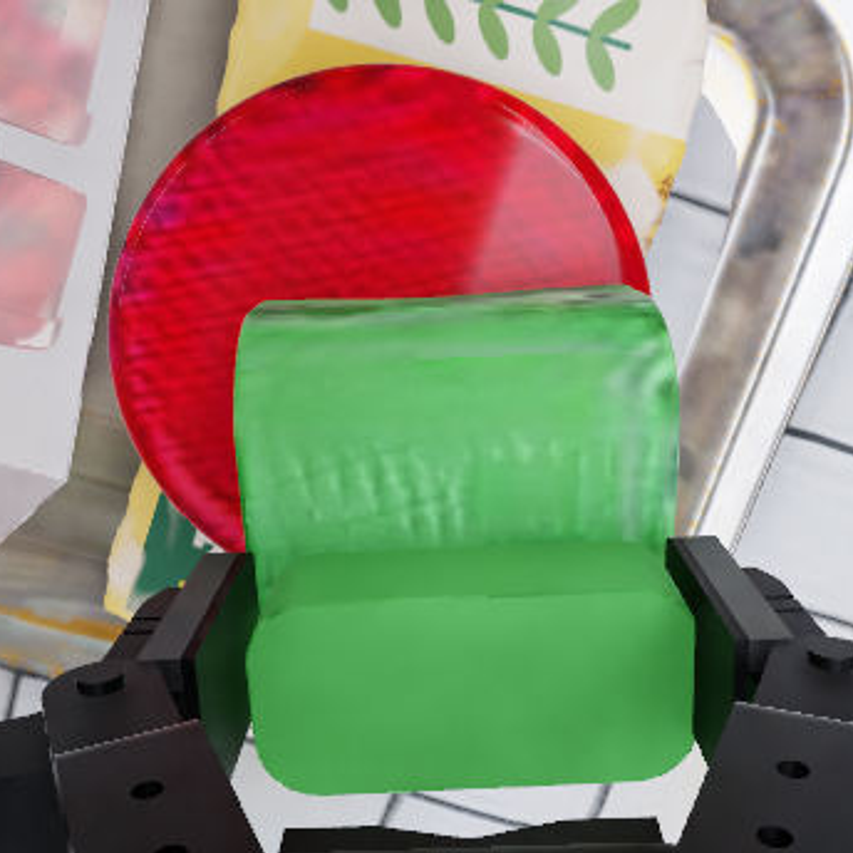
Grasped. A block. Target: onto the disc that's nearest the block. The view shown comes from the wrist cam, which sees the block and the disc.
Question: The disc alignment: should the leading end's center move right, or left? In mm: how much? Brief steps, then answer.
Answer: Leading end at (451, 469), disc at (384, 354)
Gap along the axis ≈ 2.7 mm
Pushed straight on, it lands at (451, 464)
Its miss has a component of 78.2 px right
Scale that way ≈ 5.58 px/mm
Offset = 78.2 / 5.58 = 14.0 mm
Answer: Left, 14.0 mm
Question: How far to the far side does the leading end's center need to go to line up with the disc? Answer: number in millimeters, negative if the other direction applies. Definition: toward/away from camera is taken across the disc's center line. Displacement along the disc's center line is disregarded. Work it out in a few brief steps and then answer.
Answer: Leading end at (451, 469), disc at (384, 354)
Gap along the axis ≈ 2.7 mm
Pushed straight on, it lands at (451, 464)
Its miss has a component of 102.3 px to the far side
Scale that way ≈ 5.39 px/mm
Offset = 102.3 / 5.39 = 19.0 mm
Answer: -19.0
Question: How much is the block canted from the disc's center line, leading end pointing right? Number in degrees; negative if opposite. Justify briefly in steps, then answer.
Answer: Leading end at (451, 469)
50 mm back along its center line: (456, 574)
If it were straight, that would be at (453, 586)
The difference has a component of 2.3 px right
At about 7.53 px/mm, that's 2.3 / 7.53 = 0.3 mm
Its tail end leans asin(0.3 / 50) = 0° that way
Answer: 0
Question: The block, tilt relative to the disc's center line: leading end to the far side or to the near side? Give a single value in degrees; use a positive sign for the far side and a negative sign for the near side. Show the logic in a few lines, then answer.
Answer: Leading end at (451, 469)
50 mm back along its center line: (456, 574)
If it were straight, that would be at (453, 586)
The difference has a component of 12.6 px to the near side
At about 6.93 px/mm, that's 12.6 / 6.93 = 1.8 mm
Its tail end leans asin(1.8 / 50) = 2° that way, so its leading end points to the far side
Answer: +2
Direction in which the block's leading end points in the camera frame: [-0.01, -0.26, 0.97]
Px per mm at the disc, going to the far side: 5.6
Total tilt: 2 deg
